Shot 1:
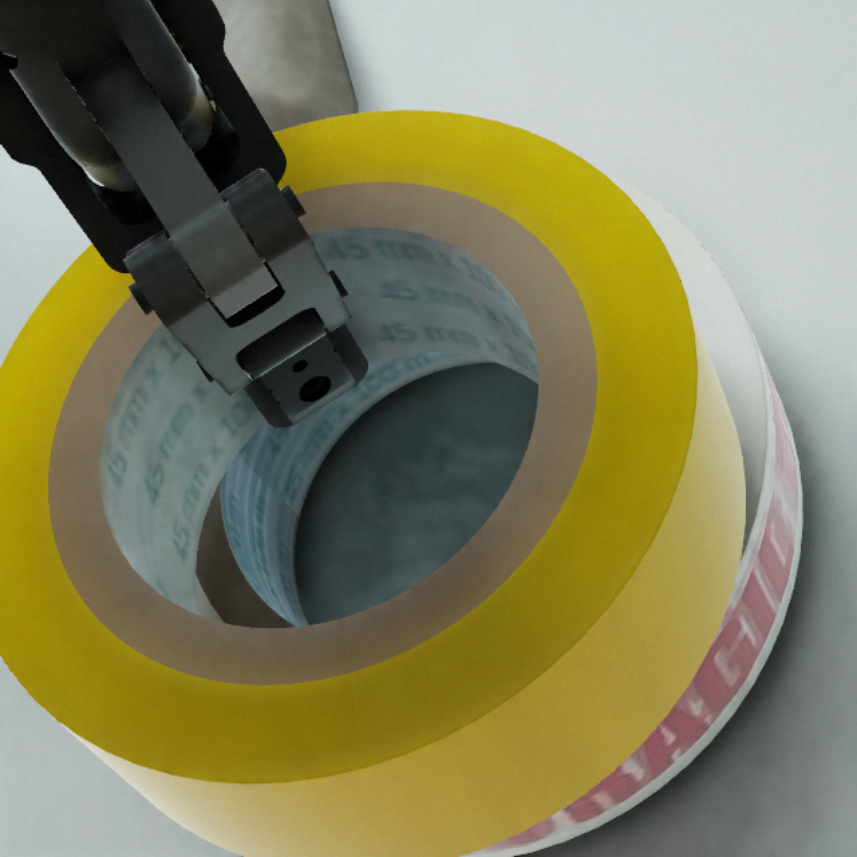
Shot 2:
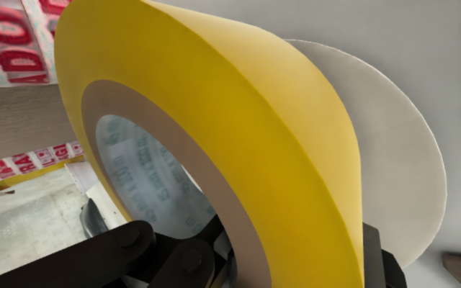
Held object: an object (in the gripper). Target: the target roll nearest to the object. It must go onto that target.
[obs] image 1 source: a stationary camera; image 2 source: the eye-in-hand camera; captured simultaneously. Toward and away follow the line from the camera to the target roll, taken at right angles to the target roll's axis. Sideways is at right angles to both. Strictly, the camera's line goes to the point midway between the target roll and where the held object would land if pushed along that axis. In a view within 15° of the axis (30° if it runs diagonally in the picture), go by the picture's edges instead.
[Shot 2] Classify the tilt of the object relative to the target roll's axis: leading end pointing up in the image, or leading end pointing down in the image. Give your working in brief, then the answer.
Leading end at [217, 159]
30 mm back along its center line: [176, 192]
If it were straight, that would be at [171, 186]
The difference has a component of 7.4 px down in the image
At about 2.22 px/mm, that's 7.4 / 2.22 = 3.3 mm
Its tail end leans asin(3.3 / 30) = 6° that way, so its leading end points up in the image
So: up

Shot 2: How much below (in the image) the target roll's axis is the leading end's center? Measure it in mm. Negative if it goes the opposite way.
-22.1

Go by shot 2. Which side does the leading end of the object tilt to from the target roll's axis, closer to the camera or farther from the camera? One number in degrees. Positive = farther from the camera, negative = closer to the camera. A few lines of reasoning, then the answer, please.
Leading end at [217, 159]
30 mm back along its center line: [176, 192]
If it were straight, that would be at [171, 186]
The difference has a component of 0.1 px closer to the camera
At about 0.94 px/mm, that's 0.1 / 0.94 = 0.1 mm
Its tail end leans asin(0.1 / 30) = 0° that way
So: 0

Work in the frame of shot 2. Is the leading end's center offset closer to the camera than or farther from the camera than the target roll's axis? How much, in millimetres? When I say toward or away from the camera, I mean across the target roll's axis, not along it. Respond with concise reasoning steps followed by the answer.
Shot 2: leading end at [217, 159], target roll at [259, 175]
Shot 1: leading end at [392, 531], target roll at [406, 455]
Let g be the gap along the axis, d the offset away from shot 2's camera, and s the offset downward in shot 2
s ≈ -22.1 mm
In shot 2 it looks 11.4 mm out along the axis: 0.68 g + 0.72 d + 0.11 s = 11.4
In shot 1 it looks -9.1 mm out along the axis: 0.51 g - 0.55 d + 0.66 s = -9.1
Solving: g = 15.6 mm, d = 4.5 mm
So: 4.5 mm farther
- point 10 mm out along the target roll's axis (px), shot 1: [389, 435]
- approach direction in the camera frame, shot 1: [0.31, 0.41, 0.86]
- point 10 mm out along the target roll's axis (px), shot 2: [250, 184]
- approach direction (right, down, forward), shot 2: [0.63, -0.33, 0.71]
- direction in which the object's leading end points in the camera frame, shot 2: [0.55, -0.41, 0.72]
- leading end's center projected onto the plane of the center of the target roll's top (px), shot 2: [233, 150]
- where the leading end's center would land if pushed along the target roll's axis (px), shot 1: [419, 561]

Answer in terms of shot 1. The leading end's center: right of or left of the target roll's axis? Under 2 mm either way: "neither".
right

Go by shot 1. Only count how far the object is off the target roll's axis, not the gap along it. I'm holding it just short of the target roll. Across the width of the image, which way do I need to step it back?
To the left.

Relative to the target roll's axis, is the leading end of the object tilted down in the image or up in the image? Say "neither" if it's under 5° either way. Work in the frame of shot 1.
down

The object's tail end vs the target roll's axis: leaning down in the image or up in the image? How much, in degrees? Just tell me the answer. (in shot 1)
6° up
